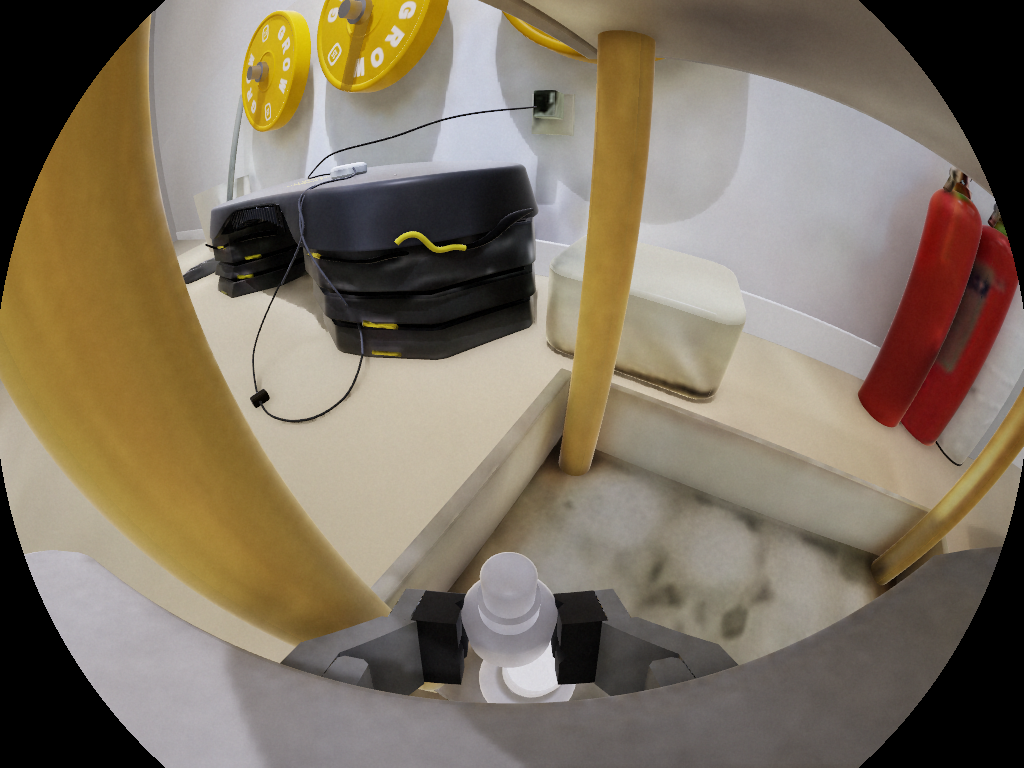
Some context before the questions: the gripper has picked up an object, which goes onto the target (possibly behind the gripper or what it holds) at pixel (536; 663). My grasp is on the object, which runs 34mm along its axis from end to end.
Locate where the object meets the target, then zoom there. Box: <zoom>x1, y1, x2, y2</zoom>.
<zoom>420, 490, 630, 700</zoom>
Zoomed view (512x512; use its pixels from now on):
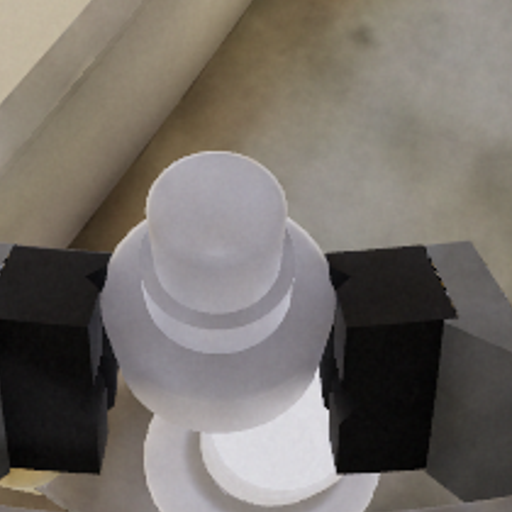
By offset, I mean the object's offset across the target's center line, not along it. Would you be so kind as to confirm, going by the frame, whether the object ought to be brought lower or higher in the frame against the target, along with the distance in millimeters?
Lower, 9.5 mm
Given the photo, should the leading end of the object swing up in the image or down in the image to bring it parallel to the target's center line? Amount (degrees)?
Up, 6°
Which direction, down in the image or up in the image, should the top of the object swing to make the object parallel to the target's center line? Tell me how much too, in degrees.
Down, 6°
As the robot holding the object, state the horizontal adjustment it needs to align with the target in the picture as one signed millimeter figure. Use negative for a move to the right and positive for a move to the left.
-6.9 mm
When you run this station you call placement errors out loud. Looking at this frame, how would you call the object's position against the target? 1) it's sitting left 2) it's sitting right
1
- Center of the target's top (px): x=284, y=424
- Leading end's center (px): x=218, y=339
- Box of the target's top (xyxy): [206, 354, 362, 494]
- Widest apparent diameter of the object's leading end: 206 px
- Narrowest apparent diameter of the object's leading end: 180 px
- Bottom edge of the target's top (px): x=286, y=495
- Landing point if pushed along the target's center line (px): x=218, y=344
